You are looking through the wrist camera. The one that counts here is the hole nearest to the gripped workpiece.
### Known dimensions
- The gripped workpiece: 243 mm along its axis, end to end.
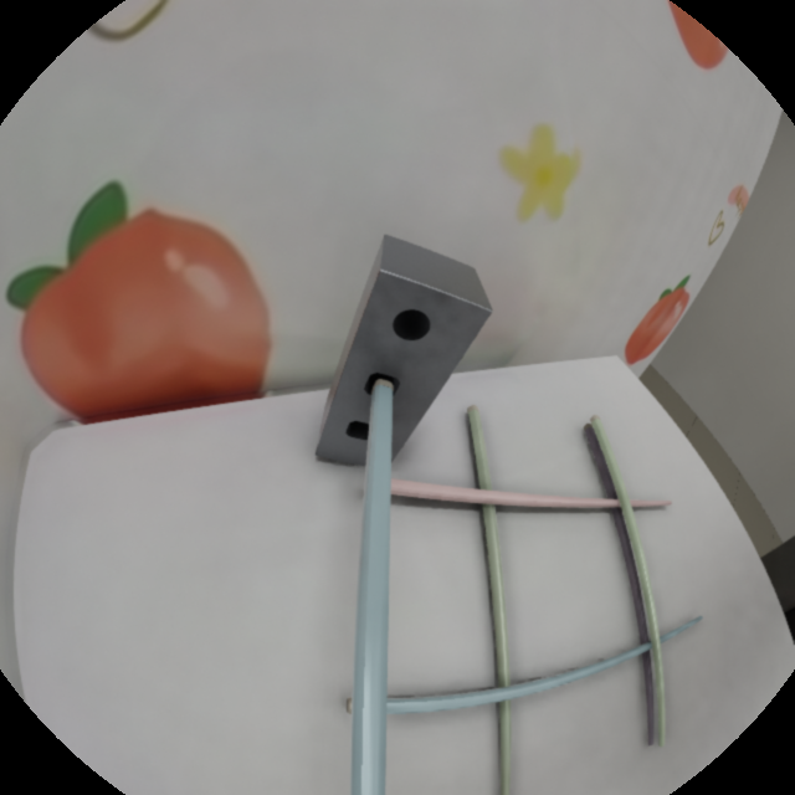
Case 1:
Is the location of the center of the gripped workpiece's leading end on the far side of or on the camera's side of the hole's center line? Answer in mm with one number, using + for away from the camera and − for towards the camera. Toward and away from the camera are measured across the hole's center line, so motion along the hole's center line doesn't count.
-4.8

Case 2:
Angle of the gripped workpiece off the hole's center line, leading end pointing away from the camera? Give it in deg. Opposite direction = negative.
10

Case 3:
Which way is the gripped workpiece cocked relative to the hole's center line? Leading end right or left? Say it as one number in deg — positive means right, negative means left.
0
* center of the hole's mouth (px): [381, 386]
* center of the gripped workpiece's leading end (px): [382, 386]
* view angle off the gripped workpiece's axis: 35°

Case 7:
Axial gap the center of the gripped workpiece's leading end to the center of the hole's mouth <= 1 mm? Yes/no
no
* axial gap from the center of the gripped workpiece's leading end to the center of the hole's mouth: 4.8 mm
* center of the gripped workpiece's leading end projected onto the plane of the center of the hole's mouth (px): [383, 377]
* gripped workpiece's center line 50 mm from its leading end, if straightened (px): [376, 510]
